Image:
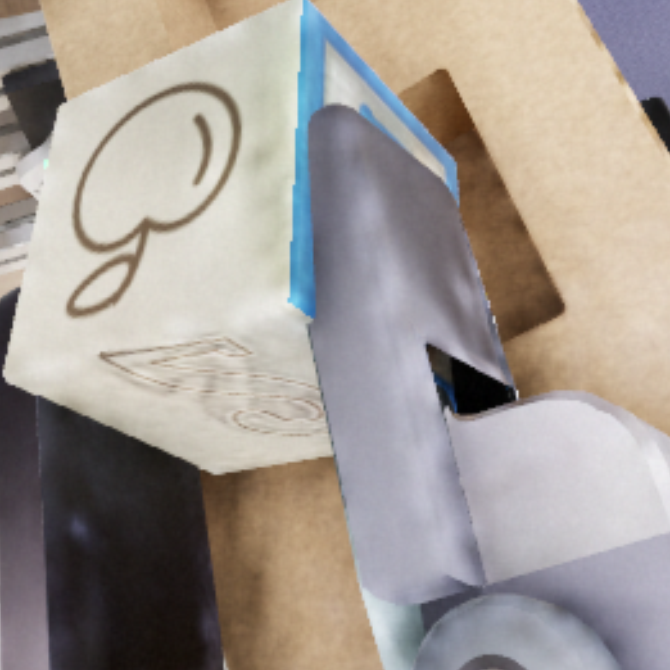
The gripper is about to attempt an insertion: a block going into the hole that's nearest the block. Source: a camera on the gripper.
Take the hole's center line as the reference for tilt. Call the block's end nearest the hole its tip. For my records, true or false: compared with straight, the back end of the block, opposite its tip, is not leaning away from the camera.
False
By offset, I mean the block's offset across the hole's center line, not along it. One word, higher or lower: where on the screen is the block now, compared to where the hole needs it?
lower
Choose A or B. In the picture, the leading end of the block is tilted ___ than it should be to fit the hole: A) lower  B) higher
A
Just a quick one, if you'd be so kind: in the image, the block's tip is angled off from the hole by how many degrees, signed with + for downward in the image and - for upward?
+10°
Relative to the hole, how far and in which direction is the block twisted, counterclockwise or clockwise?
It's twisted 15° clockwise.
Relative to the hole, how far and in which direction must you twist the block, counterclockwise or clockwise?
Twist it 15° counterclockwise.
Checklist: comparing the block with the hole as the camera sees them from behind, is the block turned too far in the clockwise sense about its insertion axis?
Yes
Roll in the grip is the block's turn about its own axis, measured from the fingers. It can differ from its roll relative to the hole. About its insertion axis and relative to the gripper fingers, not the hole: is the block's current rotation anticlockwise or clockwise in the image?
clockwise
